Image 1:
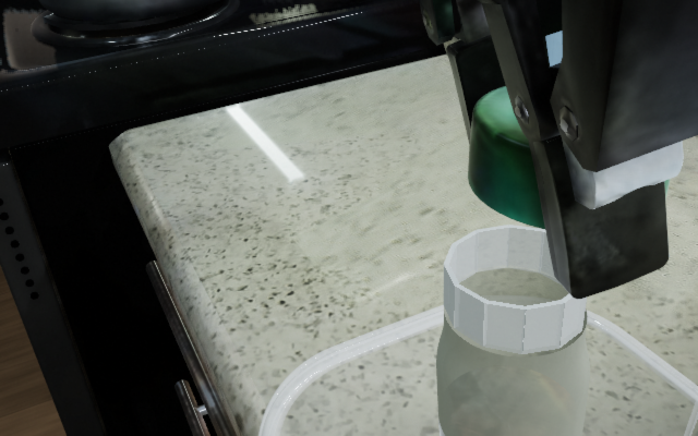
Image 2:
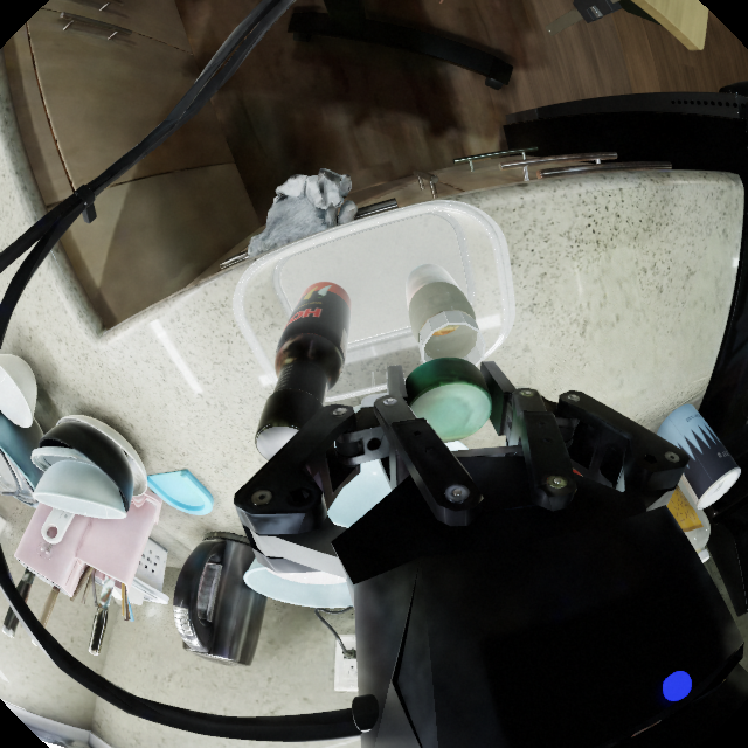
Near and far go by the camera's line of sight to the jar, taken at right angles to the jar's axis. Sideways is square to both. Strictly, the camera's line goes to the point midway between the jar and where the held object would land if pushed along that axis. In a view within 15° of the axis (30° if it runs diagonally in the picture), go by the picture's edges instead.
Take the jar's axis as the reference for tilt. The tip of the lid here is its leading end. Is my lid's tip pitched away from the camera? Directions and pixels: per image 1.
No.
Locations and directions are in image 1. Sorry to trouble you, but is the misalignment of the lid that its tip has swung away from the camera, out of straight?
No
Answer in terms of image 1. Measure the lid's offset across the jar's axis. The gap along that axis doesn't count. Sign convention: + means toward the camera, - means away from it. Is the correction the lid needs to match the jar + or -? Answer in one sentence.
The correction is -.
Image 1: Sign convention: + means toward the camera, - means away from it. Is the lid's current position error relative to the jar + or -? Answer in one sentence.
The error is +.
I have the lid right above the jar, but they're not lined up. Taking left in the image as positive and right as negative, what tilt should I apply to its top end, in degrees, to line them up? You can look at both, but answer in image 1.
2°
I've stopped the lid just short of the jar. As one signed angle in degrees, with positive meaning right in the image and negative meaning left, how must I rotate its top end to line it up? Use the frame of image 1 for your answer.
-2°
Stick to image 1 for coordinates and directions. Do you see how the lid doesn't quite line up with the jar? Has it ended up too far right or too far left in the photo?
It's ended up too far right.
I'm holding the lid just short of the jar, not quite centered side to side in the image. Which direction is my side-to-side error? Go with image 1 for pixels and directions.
Rightward.
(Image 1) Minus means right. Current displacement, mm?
-9.2 mm
